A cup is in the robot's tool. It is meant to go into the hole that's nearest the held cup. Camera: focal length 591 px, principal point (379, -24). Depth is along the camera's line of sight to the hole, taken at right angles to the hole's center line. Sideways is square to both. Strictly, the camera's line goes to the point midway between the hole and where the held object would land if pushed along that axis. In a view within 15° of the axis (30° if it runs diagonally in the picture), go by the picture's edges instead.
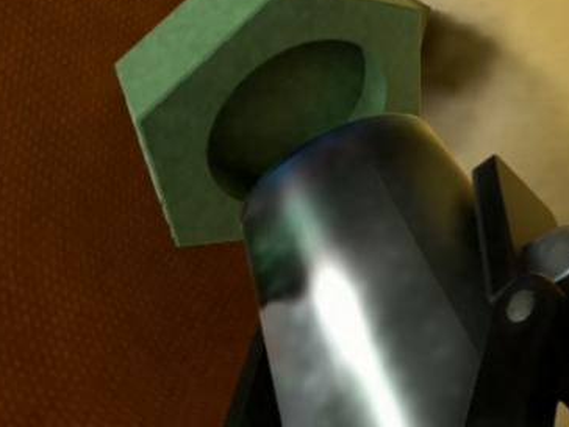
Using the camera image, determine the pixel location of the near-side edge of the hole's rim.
(260, 64)
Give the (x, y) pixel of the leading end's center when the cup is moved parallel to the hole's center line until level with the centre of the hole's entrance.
(303, 125)
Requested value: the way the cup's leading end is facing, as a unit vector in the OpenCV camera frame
[-0.44, -0.65, 0.62]
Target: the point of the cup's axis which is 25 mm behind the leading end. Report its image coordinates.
(381, 266)
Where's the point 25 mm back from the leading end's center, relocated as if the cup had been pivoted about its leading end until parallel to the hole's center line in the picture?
(391, 247)
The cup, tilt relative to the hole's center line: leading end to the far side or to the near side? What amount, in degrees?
13° to the near side
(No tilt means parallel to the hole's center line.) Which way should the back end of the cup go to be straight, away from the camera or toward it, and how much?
Toward the camera, 13 degrees.
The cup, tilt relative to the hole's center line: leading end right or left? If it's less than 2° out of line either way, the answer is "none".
Right
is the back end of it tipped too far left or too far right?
left
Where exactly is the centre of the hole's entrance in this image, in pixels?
(303, 124)
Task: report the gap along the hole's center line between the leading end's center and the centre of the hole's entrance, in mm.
21.3
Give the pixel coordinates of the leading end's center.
(338, 175)
